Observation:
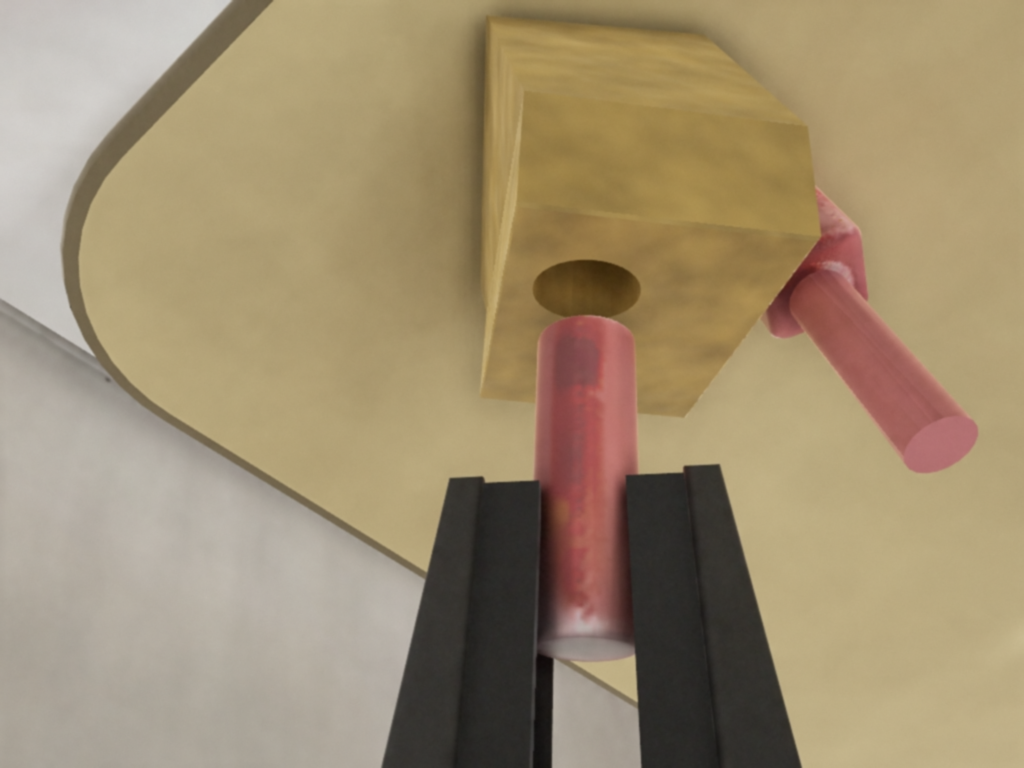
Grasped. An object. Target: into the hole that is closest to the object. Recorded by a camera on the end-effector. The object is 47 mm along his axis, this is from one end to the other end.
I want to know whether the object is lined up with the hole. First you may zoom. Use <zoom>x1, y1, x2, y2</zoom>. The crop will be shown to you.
<zoom>300, 188, 880, 768</zoom>
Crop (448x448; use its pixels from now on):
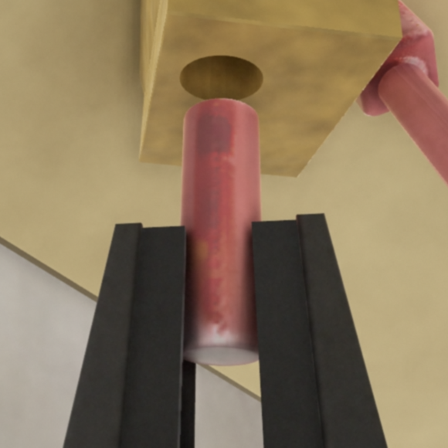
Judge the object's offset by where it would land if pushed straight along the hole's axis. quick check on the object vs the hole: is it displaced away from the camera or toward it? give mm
toward the camera, 1.7 mm
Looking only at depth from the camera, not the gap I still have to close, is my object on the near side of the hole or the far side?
It's on the near side.
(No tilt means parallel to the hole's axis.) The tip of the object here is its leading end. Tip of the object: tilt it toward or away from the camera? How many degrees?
Toward, 5°
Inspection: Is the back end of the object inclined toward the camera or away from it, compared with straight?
The back end is inclined 5° toward the camera.
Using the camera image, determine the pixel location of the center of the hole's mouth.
(221, 79)
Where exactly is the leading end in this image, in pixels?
(221, 115)
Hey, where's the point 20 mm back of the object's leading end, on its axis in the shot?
(221, 206)
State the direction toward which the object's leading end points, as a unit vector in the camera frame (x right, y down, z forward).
[0.04, -0.86, 0.51]
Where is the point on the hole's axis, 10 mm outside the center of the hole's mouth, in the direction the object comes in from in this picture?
(220, 122)
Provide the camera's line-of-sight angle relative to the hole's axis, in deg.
58
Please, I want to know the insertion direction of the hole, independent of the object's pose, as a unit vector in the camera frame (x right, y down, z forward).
[0.06, -0.90, 0.43]
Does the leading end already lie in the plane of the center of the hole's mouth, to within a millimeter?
no
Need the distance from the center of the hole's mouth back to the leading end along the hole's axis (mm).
9.3
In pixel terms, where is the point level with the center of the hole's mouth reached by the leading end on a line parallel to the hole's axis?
(221, 75)
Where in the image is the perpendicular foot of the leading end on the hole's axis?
(220, 119)
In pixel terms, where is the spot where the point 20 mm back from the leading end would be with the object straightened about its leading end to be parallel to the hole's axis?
(219, 209)
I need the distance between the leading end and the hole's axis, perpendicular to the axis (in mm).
1.7
